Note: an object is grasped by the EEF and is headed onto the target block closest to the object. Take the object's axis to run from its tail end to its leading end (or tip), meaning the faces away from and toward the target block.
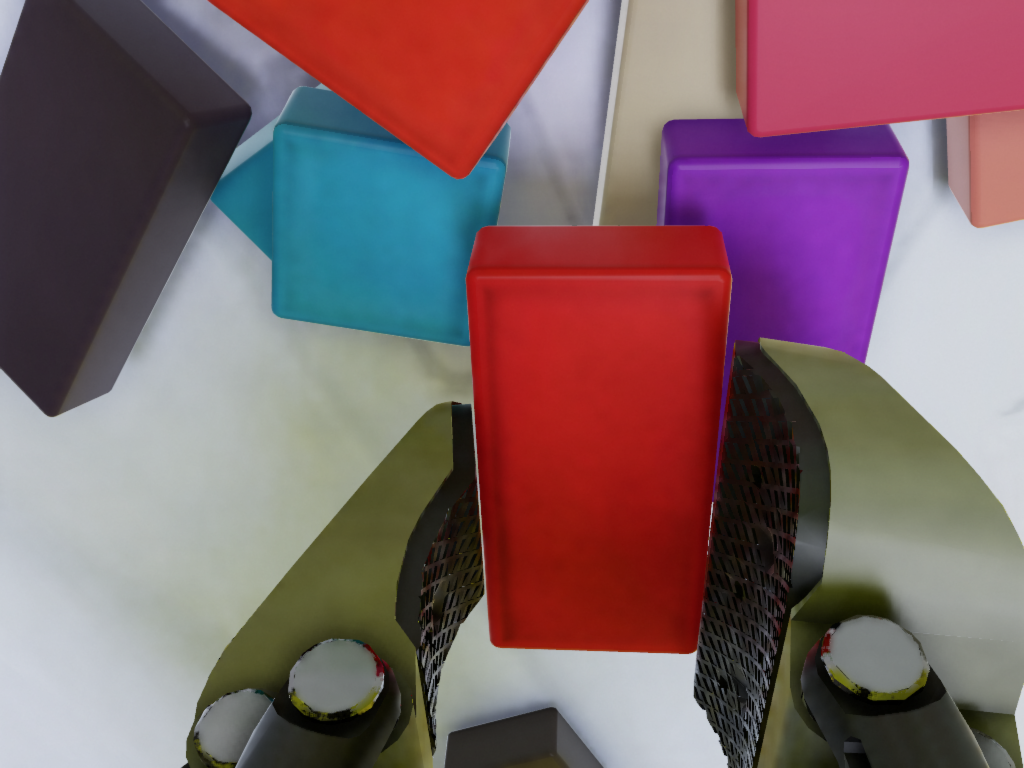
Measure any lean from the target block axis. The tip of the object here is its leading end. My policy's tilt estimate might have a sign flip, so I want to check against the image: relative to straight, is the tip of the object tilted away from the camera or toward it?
The tip is tilted away from the camera.
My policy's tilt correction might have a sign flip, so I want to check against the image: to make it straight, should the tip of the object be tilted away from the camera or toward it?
The tip should be tilted toward the camera.
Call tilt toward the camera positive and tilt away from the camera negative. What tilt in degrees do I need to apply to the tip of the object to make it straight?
+6°
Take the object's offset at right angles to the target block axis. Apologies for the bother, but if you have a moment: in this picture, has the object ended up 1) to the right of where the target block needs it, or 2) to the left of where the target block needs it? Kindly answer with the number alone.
2
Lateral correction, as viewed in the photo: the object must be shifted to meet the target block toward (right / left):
Right
